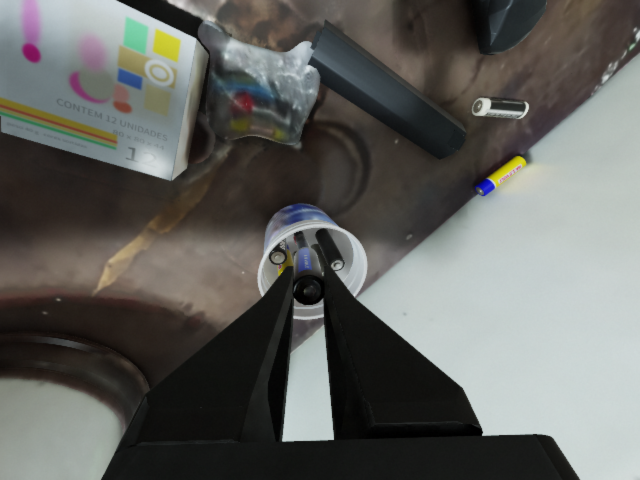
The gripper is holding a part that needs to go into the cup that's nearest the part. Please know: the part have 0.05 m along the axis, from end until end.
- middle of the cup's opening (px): (315, 276)

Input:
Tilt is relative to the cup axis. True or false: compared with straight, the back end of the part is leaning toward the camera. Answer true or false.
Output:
true

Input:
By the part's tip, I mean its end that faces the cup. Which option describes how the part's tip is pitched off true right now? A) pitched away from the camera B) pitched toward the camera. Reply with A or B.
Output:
A

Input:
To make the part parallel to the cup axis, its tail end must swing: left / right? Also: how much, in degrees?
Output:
right, 4°

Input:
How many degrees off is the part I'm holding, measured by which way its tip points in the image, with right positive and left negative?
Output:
4°
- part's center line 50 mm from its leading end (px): (309, 291)
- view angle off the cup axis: 36°

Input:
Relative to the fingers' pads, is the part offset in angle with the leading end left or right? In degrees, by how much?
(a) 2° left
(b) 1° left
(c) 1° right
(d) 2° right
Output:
a

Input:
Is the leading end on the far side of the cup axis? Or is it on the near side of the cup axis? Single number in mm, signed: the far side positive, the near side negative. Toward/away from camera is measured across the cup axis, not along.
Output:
-30

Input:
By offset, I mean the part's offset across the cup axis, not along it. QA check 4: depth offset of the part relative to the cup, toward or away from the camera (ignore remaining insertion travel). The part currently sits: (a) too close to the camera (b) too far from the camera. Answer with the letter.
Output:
a
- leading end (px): (305, 257)
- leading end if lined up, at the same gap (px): (321, 293)
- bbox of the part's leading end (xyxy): [294, 246, 317, 269]
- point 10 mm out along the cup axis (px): (318, 284)
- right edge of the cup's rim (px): (363, 257)

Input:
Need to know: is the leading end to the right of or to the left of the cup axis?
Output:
left

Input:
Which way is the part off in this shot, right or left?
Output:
It's off to the left.
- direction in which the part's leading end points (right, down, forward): [-0.08, -0.22, 0.97]
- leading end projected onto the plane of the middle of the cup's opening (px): (300, 242)
